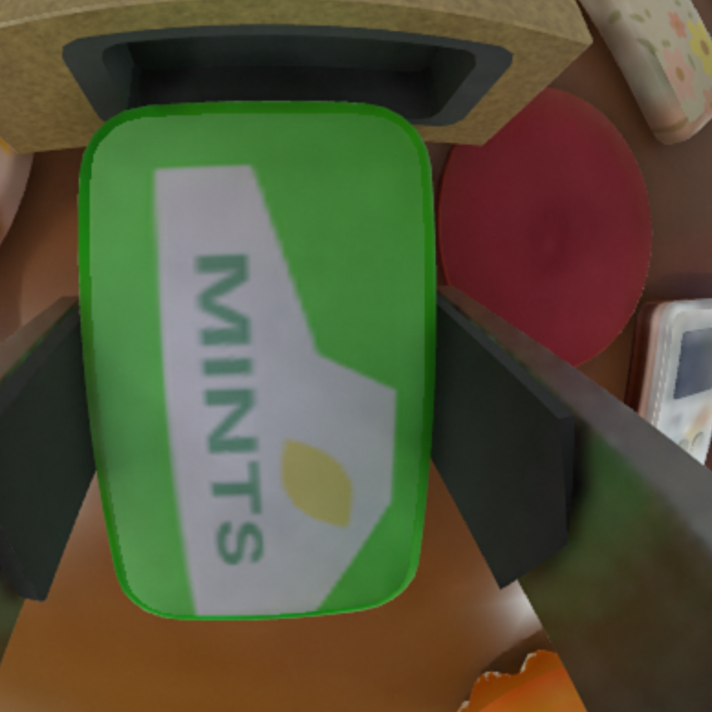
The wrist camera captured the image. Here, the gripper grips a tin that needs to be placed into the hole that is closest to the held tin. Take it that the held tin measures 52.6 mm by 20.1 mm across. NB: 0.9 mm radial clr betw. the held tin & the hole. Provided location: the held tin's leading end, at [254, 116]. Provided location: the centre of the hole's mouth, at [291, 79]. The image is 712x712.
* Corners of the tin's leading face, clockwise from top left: [109, 103], [400, 99], [368, 134], [138, 138]
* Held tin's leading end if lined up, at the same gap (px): [292, 96]
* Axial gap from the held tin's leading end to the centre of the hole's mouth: 3.0 mm
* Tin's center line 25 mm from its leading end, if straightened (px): [257, 269]
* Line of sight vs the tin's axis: 70.6 deg
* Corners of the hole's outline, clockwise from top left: [95, 46], [485, 53], [433, 120], [131, 120]
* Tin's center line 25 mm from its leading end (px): [257, 271]
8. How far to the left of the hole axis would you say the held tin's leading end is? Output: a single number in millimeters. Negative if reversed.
6.0
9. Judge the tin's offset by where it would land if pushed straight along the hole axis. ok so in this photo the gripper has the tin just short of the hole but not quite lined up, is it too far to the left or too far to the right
too far to the left
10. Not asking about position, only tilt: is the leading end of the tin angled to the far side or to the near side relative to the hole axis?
Near side
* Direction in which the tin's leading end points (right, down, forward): [-0.02, -1.00, -0.02]
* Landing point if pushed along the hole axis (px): [254, 100]
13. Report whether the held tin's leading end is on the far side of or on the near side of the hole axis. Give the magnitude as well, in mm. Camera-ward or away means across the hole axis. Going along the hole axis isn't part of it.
Far side, 5.9 mm
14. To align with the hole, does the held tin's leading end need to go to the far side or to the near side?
Near side
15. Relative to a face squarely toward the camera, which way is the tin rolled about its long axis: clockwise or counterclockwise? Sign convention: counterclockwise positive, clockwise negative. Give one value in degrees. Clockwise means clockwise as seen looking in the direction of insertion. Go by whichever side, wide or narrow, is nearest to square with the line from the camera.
-1.2
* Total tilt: 9.9 deg
